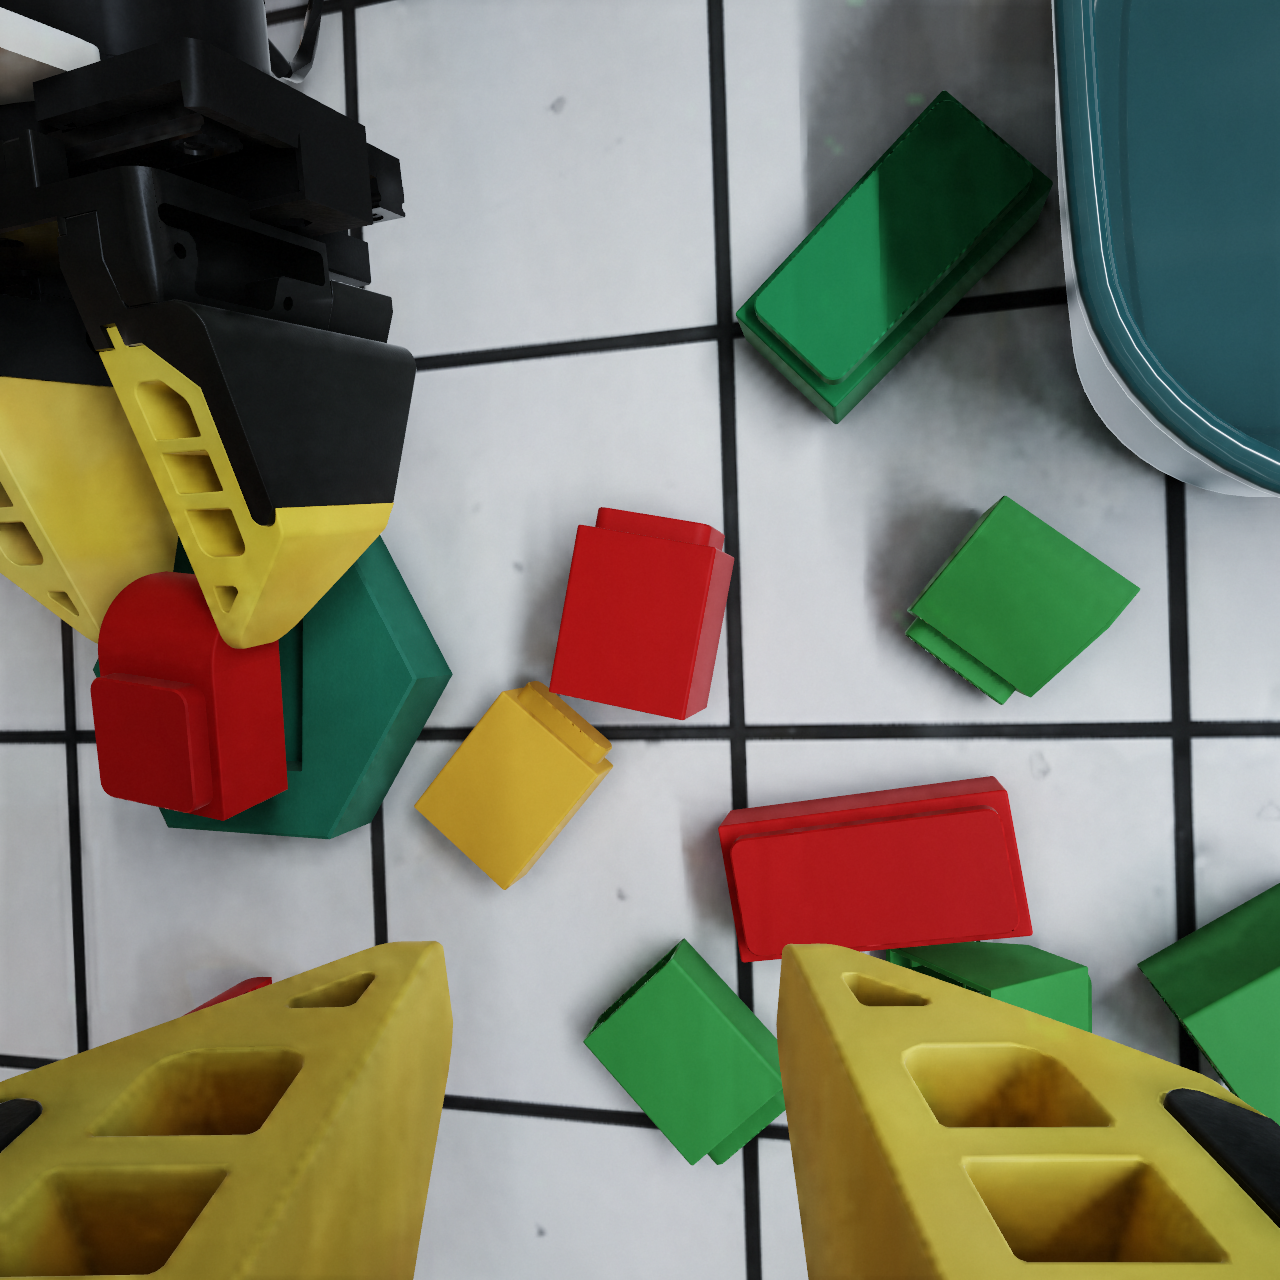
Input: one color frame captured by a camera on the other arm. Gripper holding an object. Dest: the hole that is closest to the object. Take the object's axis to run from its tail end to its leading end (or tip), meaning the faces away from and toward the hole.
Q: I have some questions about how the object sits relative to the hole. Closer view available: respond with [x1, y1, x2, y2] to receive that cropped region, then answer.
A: [60, 470, 540, 950]
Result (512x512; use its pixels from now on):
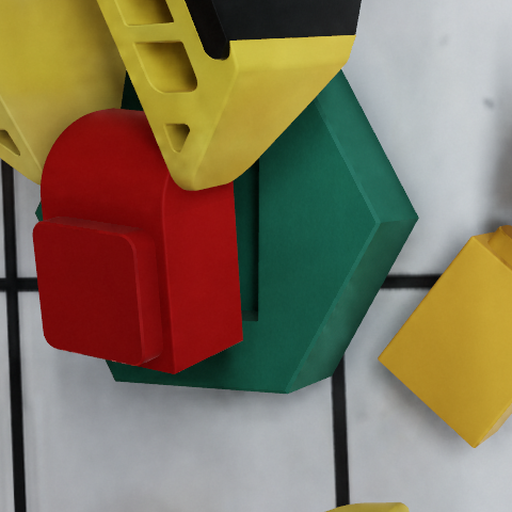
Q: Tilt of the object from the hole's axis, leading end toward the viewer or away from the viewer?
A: toward
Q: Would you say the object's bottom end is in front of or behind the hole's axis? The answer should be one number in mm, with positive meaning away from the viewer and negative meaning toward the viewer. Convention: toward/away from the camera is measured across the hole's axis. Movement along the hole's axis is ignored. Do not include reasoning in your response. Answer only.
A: -13.5
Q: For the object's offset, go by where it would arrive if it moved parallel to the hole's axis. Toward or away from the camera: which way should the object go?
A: Away from the camera
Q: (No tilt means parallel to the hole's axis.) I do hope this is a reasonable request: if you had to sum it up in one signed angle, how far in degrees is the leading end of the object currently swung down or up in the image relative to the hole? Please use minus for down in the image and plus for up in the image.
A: +10°
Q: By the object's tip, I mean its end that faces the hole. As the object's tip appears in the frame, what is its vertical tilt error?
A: Tip tilted up
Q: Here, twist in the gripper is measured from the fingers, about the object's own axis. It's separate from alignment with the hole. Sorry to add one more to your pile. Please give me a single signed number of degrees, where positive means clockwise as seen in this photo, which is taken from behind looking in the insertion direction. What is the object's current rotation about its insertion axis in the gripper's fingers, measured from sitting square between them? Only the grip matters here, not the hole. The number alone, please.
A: 6
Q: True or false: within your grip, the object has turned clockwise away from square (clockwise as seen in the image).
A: True
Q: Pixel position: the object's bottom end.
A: (177, 224)
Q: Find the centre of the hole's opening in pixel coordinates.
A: (198, 217)
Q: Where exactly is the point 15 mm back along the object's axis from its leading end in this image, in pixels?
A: (120, 242)
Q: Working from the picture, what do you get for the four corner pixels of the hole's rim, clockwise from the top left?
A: (140, 116), (259, 116), (258, 321), (139, 315)
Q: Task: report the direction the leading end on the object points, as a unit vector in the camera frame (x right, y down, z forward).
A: [0.36, -0.20, 0.91]
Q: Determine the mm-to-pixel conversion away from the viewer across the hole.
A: 3.6
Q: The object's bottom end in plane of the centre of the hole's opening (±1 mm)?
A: no
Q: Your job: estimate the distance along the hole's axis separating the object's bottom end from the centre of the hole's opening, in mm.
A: 25.3
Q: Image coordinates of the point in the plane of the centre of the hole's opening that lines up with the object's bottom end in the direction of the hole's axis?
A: (247, 217)
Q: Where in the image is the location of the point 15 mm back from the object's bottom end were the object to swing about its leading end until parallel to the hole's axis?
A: (127, 228)
